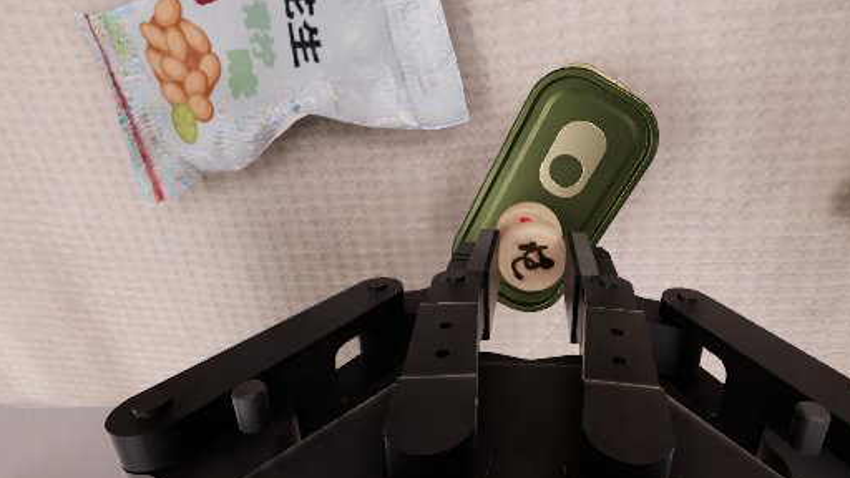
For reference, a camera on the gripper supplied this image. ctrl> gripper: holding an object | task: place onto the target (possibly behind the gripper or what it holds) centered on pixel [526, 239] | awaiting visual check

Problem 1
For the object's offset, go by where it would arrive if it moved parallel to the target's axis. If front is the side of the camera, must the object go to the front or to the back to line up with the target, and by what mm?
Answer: To the front, 2.6 mm.

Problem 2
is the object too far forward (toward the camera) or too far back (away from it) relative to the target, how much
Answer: too far back, 2.6 mm

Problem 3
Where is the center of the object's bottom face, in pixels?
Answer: (532, 250)

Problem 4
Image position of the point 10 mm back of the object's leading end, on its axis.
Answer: (532, 261)

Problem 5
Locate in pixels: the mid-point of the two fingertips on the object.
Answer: (532, 264)

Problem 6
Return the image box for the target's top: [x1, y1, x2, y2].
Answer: [495, 209, 559, 268]

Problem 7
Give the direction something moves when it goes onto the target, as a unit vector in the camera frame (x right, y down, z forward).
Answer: [0.13, -0.38, 0.92]

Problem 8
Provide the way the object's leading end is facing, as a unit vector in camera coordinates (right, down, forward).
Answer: [0.02, -0.36, 0.93]

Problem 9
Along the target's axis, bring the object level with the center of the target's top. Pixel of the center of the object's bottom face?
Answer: (532, 248)

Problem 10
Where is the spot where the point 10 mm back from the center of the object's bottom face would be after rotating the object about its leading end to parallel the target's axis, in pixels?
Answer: (528, 262)
